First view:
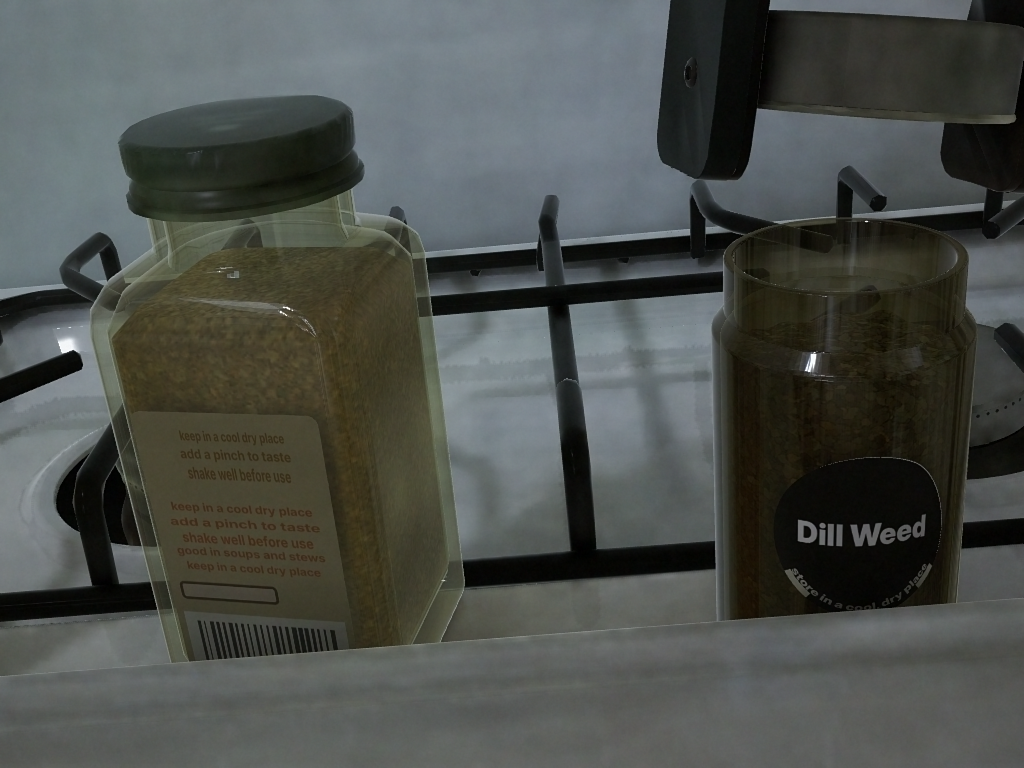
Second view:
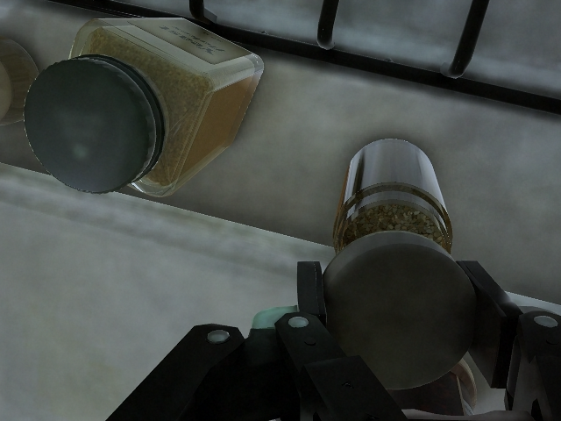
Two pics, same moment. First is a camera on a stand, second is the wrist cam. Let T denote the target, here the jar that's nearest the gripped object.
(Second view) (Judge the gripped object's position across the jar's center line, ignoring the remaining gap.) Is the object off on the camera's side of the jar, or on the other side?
the other side

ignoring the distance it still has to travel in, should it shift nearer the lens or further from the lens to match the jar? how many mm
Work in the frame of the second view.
nearer the lens, 4.8 mm

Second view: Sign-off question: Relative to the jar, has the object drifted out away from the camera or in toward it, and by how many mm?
Out away from the camera, 4.8 mm

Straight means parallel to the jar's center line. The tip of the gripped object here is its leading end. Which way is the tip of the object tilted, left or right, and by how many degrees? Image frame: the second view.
Left, 11 degrees

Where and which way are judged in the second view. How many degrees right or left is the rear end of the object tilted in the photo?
11° right.

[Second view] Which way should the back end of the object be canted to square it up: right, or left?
It should be canted left.

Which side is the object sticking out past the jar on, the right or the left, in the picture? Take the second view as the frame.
left

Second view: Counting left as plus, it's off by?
1.0 mm

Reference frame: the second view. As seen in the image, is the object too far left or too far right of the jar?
Too far left

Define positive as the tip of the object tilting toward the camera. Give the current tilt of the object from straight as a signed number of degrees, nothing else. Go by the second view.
-6

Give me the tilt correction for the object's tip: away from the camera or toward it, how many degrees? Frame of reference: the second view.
Toward the camera, 6°

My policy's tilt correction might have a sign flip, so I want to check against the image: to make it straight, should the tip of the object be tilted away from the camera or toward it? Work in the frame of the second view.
The tip should be tilted toward the camera.
